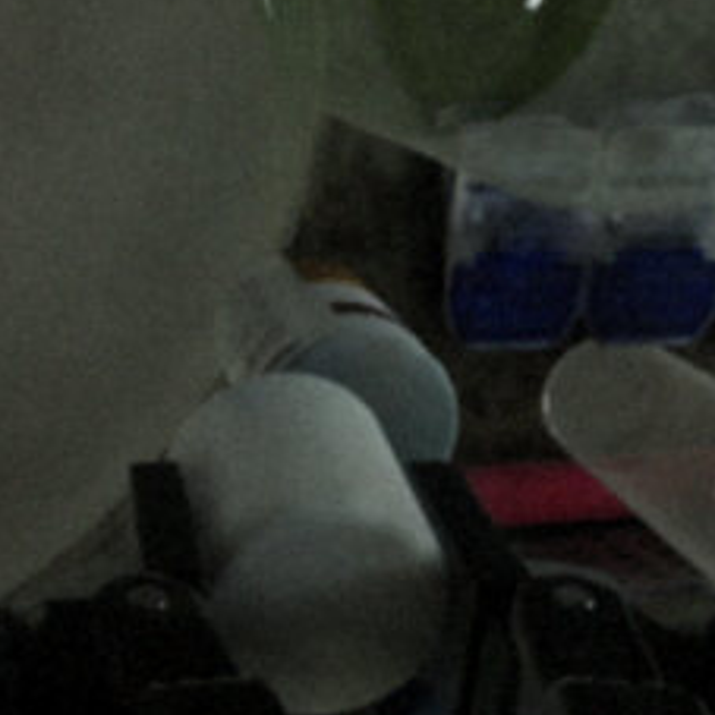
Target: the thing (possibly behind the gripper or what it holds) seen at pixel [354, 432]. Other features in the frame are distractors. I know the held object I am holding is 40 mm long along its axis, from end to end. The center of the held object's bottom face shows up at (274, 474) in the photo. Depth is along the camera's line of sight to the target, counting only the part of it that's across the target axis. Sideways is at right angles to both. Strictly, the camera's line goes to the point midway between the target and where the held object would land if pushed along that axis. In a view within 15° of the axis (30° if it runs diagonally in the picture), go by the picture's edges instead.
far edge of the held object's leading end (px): (316, 558)
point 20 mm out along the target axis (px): (378, 474)
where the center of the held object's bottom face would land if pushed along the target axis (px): (263, 441)
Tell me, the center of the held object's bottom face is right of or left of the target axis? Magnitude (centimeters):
1.4 cm left
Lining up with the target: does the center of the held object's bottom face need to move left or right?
right
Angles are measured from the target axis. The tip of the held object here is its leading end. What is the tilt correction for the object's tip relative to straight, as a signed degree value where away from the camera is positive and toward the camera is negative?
+6°
